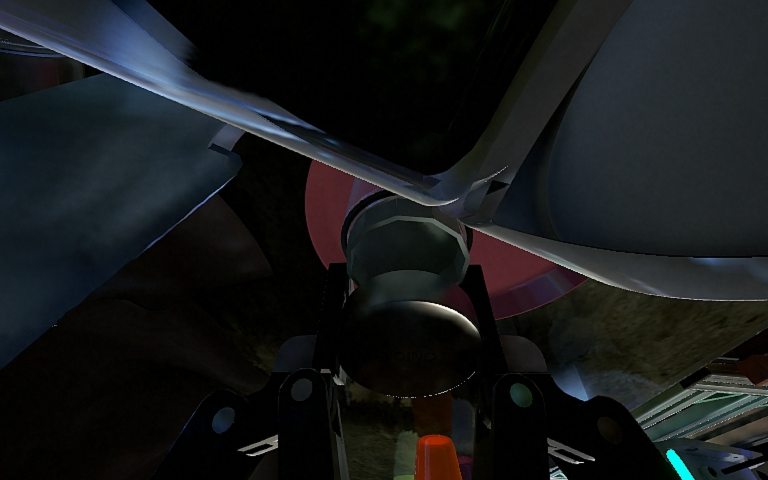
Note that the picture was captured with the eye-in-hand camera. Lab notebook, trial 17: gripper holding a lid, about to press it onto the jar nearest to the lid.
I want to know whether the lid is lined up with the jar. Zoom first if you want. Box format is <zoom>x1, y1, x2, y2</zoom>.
<zoom>230, 150, 510, 430</zoom>
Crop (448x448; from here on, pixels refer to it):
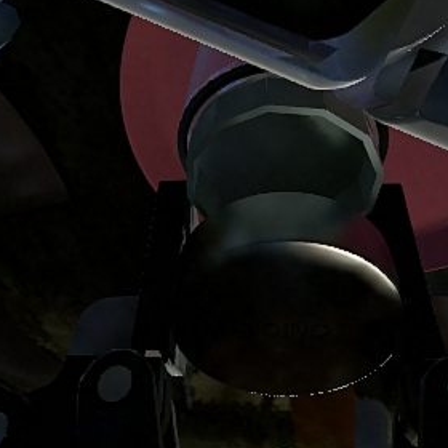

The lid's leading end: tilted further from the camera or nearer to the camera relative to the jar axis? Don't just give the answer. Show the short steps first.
If it were straight, the lid would be seen about 56° from end-on
It's seen about 47° from end-on
Its rear end leans 56 - 47 = 9° nearer to the camera, so its leading end points further from the camera
So: Further

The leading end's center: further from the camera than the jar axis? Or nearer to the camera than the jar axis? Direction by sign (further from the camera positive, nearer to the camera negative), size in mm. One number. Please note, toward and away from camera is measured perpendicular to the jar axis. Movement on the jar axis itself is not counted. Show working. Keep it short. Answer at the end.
Leading end at [283, 276], jar at [283, 186]
Gap along the axis ≈ 6.6 mm
Pushed straight on, it lands at [283, 250]
Its miss has a component of 63.8 px further from the camera
Scale that way ≈ 3.28 px/mm
Offset = 63.8 / 3.28 = 19.5 mm
So: +19.5

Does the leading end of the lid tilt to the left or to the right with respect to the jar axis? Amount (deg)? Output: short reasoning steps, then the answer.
Leading end at [283, 276]
10 mm back along its center line: [286, 317]
If it were straight, that would be at [285, 322]
The difference has a component of 1.0 px to the right
At about 5.35 px/mm, that's 1.0 / 5.35 = 0.2 mm
Its rear end leans asin(0.2 / 10) = 1° that way, so its leading end points to the left
So: 1 degree left
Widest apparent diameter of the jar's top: 198 px
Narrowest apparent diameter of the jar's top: 142 px
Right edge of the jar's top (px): [384, 183]
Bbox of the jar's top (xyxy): [185, 104, 383, 247]
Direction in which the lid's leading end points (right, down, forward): [0.03, -0.51, 0.86]
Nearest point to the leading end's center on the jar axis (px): [284, 212]
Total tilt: 9 degrees
